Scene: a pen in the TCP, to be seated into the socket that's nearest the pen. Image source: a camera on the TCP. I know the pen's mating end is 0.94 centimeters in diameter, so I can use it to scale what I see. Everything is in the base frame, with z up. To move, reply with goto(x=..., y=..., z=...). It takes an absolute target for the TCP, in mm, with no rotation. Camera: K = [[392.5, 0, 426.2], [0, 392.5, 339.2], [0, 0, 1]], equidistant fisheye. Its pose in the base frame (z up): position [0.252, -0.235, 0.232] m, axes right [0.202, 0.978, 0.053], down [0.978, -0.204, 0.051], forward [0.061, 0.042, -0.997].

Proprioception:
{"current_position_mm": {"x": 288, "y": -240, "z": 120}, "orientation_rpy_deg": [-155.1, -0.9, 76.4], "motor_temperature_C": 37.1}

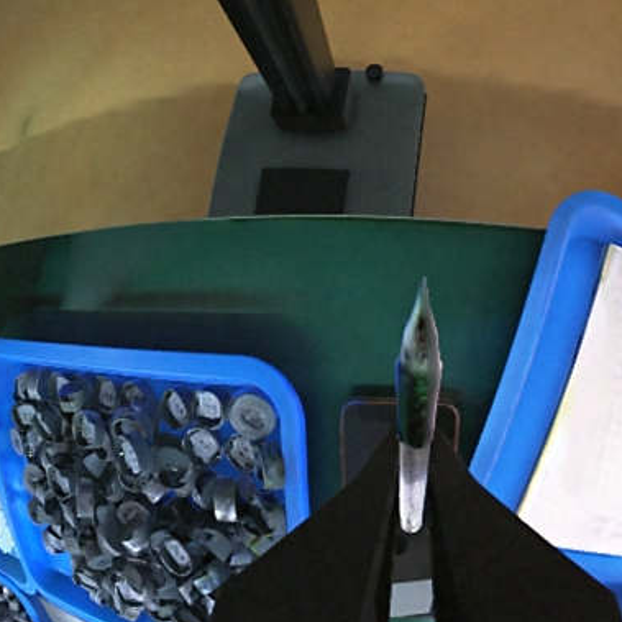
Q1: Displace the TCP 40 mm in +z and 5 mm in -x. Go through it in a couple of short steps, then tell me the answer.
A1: Now at {"x": 288, "y": -240, "z": 120}
Move by {"x": -5, "y": 0, "z": 40}
x: 288 - 5 = 283
y: -240 + 0 = -240
z: 120 + 40 = 160
=> goto(x=283, y=-240, z=160)
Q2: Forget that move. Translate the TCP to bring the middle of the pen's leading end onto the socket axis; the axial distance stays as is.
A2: goto(x=289, y=-247, z=125)
